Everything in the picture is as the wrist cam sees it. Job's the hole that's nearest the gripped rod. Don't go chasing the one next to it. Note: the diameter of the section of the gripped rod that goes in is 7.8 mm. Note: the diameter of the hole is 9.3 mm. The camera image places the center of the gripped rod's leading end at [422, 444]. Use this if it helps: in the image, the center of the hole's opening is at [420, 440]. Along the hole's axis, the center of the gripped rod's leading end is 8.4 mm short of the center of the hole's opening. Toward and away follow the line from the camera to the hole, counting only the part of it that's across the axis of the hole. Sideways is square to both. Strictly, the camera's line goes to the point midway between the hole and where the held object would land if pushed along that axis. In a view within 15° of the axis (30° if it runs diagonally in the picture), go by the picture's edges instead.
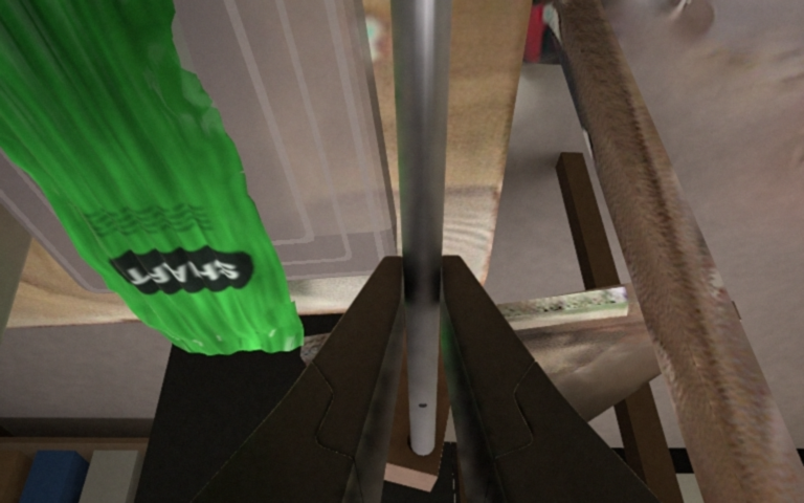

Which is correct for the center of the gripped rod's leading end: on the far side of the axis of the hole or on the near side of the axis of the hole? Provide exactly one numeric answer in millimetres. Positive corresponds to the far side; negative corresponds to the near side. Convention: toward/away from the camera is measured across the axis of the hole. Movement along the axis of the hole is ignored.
-4.0
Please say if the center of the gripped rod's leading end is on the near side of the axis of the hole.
Yes
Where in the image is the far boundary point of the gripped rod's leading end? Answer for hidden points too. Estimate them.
[426, 433]
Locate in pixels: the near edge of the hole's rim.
[415, 453]
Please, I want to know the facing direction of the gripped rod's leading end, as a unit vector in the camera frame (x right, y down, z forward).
[0.03, 0.61, 0.79]
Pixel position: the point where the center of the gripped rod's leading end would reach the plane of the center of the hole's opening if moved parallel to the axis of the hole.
[419, 453]
